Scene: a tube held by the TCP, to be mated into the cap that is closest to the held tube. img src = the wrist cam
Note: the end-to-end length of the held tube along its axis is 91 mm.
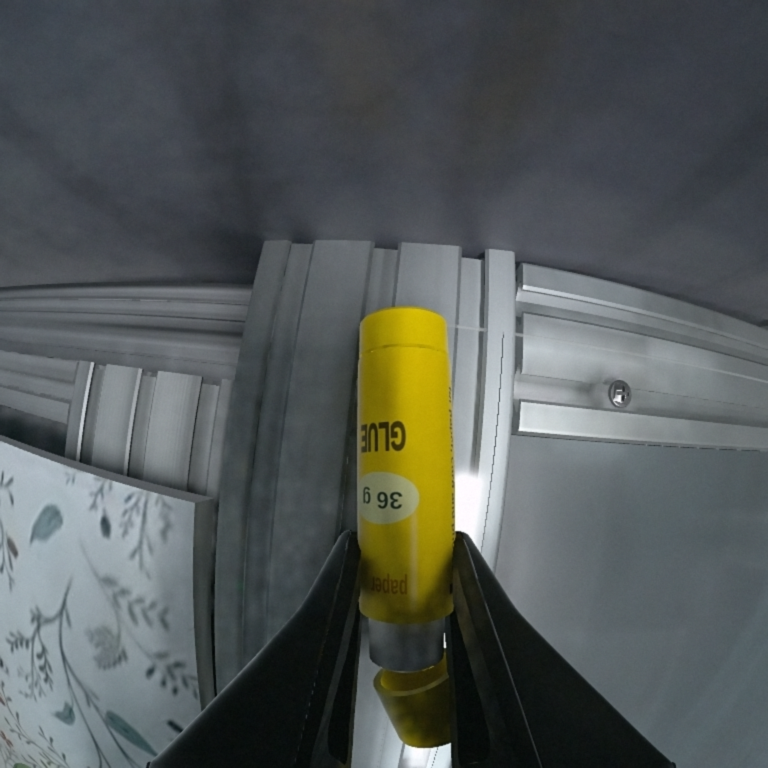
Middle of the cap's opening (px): x=415, y=670
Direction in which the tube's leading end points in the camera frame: [0.01, 0.97, -0.24]
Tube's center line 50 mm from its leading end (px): x=406, y=477
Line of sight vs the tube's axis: 63 deg
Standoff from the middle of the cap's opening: 7.9 mm
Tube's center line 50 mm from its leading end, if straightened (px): x=341, y=488

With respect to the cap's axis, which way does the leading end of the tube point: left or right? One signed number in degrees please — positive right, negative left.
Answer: -19

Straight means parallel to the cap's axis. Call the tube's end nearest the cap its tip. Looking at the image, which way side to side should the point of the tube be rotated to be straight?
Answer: Right

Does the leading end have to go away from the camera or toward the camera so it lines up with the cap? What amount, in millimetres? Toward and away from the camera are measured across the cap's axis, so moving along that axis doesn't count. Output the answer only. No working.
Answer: Away, 5.3 mm

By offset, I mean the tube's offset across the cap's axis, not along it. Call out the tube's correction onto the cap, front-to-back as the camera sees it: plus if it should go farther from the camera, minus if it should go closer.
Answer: +5.3 mm
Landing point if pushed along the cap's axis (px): x=415, y=679
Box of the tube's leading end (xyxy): [369, 643, 443, 674]

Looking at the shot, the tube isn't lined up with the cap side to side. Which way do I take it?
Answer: Right
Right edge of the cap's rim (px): x=450, y=656
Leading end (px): x=406, y=657
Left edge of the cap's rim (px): x=380, y=682
